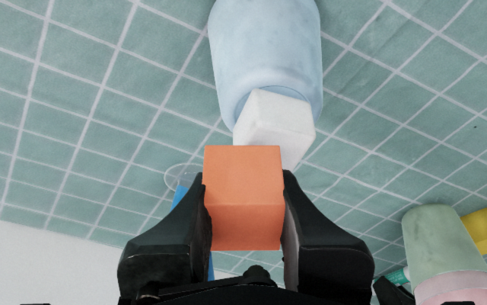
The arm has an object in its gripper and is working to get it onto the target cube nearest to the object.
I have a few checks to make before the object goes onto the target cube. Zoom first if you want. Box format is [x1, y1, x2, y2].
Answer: [150, 40, 370, 260]
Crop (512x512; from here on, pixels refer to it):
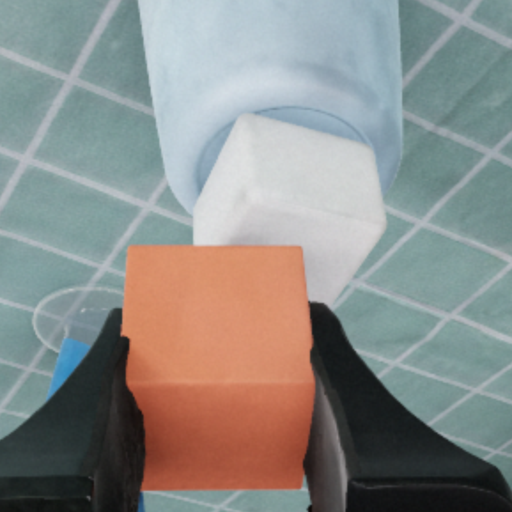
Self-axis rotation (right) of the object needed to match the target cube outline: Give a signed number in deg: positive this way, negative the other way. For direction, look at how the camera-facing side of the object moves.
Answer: 19
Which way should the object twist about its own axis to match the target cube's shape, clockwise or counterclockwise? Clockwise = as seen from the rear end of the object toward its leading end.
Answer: Clockwise
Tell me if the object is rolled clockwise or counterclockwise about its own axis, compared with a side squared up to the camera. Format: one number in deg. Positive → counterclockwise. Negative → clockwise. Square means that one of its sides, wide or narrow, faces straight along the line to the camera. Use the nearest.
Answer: -1
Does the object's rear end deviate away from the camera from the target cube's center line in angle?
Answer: No
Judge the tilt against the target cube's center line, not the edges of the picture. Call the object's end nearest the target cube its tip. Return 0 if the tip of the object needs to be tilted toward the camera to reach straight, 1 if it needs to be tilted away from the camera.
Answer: 0
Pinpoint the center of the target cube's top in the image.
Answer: (288, 262)
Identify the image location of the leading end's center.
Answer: (214, 303)
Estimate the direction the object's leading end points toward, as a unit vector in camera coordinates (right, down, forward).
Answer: [-0.01, -0.71, 0.71]
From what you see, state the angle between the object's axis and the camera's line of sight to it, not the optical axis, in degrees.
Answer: 47°
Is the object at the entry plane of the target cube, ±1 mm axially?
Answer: No
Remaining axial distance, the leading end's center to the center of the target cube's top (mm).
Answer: 10.8 mm
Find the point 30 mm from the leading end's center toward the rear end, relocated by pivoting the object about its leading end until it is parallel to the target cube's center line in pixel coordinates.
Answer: (217, 425)
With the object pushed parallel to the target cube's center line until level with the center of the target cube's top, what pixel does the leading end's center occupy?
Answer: (212, 264)
